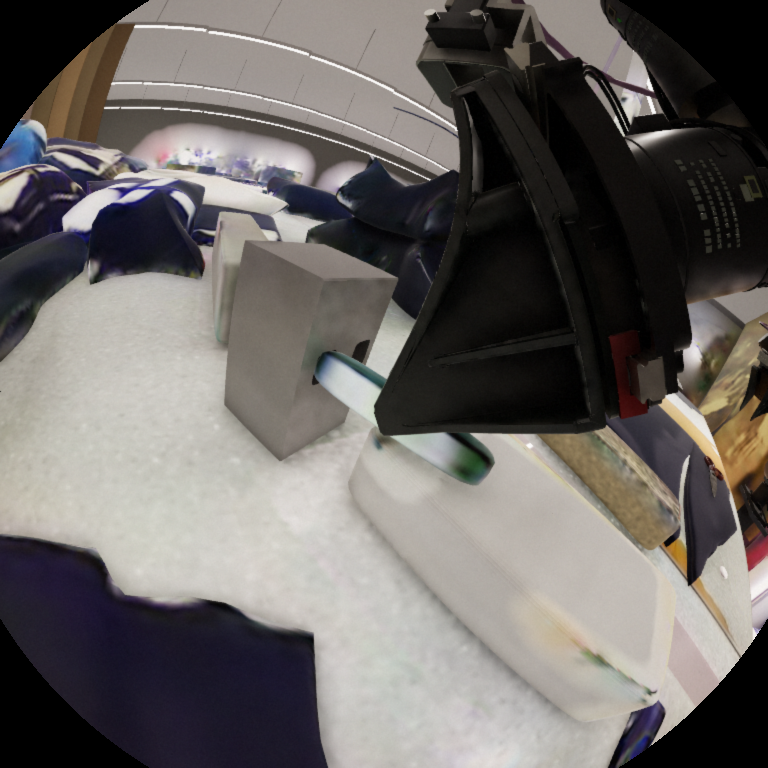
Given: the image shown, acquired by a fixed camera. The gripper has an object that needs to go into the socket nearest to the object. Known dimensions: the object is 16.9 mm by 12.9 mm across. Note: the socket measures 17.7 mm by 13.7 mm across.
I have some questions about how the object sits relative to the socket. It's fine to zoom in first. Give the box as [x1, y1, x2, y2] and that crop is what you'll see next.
[260, 310, 380, 430]
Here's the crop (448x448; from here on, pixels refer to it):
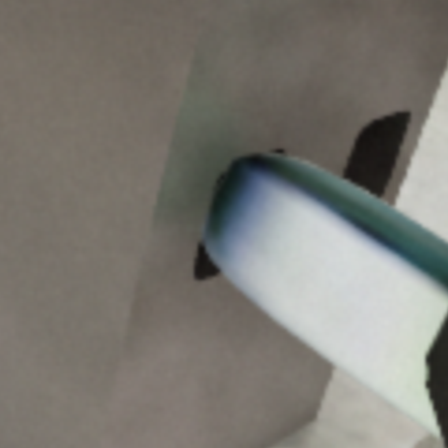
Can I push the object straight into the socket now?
No. Twist the object 16 degrees counterclockwise, as seen from its back end. Shift the object 1.6 mm down in the image and 8.2 mm away from the camera. Then push it straight in.
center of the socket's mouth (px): (239, 215)
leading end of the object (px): (227, 190)
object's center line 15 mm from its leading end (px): (322, 255)
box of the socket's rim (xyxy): [187, 144, 293, 287]
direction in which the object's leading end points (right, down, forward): [-0.80, -0.53, 0.29]
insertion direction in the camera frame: [-0.79, -0.53, 0.32]
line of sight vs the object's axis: 61 degrees
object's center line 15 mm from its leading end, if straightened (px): (320, 256)
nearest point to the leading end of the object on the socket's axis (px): (247, 220)
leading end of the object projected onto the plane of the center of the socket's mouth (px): (220, 185)
